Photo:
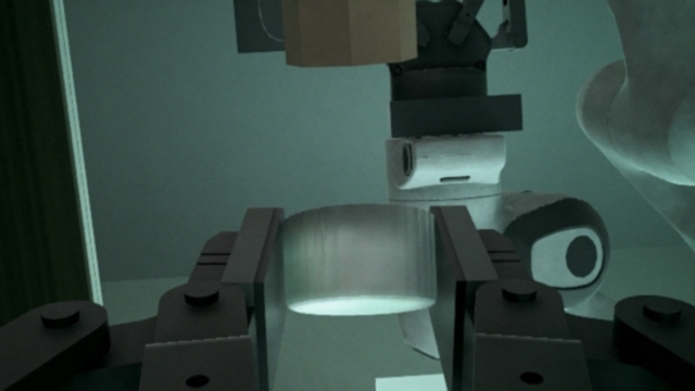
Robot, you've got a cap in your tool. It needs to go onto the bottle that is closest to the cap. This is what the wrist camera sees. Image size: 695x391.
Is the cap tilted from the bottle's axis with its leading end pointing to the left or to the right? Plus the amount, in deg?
right, 0.8°
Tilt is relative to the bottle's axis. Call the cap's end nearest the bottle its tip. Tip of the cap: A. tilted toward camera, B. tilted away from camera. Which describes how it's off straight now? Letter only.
B
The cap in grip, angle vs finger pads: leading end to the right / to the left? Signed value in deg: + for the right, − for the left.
-1.4
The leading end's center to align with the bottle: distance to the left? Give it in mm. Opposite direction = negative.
0
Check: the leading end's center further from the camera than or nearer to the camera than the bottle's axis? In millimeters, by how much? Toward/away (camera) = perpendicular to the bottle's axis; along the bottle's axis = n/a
Can't tell exactly from this view: probably between 9 mm nearer and 2 mm further. A closer look or another angle would help.
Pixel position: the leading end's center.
[358, 220]
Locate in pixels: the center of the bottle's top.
[352, 61]
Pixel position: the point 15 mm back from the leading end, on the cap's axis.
[361, 300]
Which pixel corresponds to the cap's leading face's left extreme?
[282, 223]
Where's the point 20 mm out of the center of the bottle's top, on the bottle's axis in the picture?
[357, 169]
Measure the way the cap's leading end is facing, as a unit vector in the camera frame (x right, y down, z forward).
[-0.03, -0.97, 0.25]
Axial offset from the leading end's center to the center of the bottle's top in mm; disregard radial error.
30 mm
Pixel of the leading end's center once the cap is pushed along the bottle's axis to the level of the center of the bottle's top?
[350, 61]
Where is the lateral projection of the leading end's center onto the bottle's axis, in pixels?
[360, 221]
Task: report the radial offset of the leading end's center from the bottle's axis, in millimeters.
0 mm
